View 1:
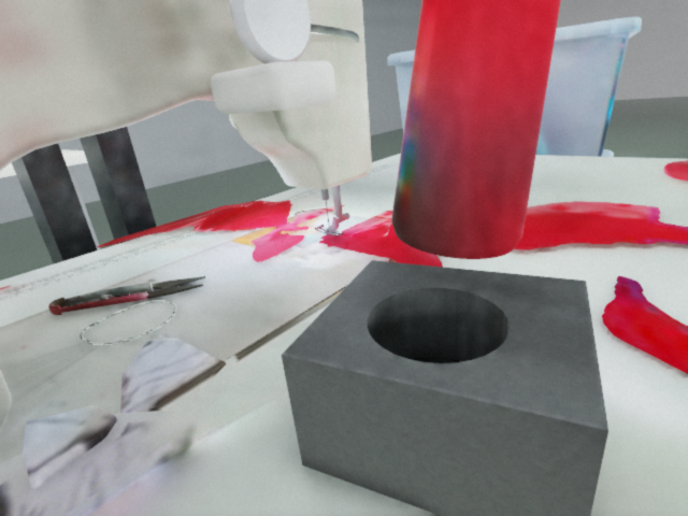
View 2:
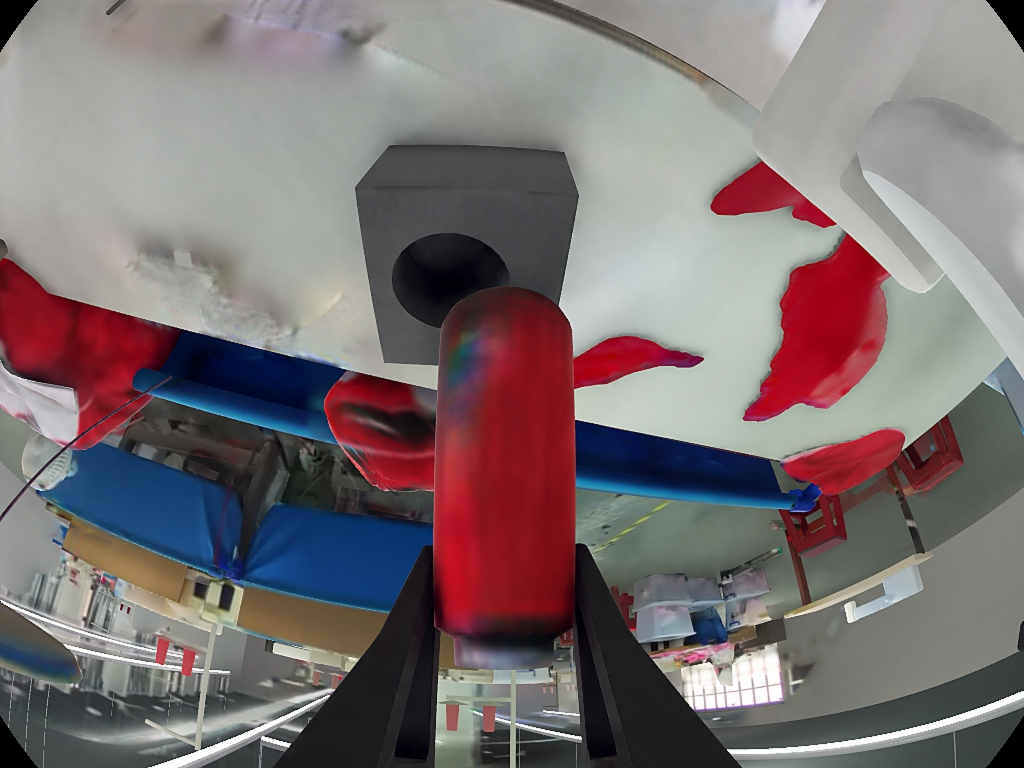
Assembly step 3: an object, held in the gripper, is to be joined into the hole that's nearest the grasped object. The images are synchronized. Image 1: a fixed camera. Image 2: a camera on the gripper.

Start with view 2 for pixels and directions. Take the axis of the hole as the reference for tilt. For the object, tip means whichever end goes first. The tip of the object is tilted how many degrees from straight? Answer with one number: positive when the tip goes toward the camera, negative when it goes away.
+7°
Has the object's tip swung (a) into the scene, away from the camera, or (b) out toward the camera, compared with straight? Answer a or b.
b
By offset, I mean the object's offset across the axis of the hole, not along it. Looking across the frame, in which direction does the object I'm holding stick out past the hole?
To the right.
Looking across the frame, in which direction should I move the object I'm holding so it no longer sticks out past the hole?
To the left.
